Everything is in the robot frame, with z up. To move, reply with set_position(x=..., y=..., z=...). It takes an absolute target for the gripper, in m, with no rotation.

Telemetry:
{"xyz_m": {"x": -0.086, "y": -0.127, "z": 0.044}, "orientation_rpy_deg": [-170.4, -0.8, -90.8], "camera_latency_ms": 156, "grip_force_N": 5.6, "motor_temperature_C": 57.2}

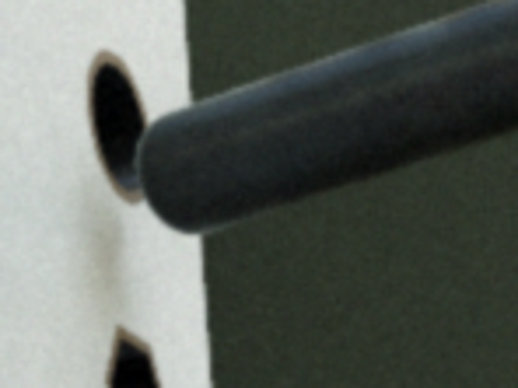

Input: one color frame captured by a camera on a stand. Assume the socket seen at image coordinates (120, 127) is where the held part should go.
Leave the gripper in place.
set_position(x=-0.086, y=-0.127, z=0.044)
